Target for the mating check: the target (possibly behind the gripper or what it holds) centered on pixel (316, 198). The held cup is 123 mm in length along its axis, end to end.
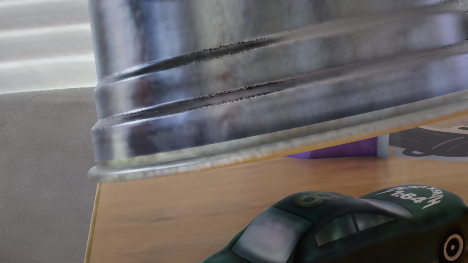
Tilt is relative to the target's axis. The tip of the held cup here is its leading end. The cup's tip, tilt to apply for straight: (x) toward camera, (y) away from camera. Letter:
y
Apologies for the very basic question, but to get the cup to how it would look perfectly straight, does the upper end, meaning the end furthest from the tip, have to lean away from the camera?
No
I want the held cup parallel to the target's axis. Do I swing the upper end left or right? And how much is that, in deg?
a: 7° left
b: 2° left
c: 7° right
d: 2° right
c
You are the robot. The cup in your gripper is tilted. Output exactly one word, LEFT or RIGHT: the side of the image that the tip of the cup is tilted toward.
RIGHT
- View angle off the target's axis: 71°
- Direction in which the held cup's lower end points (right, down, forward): [0.20, 0.98, 0.05]
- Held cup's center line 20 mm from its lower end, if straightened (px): (292, 49)
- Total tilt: 13°
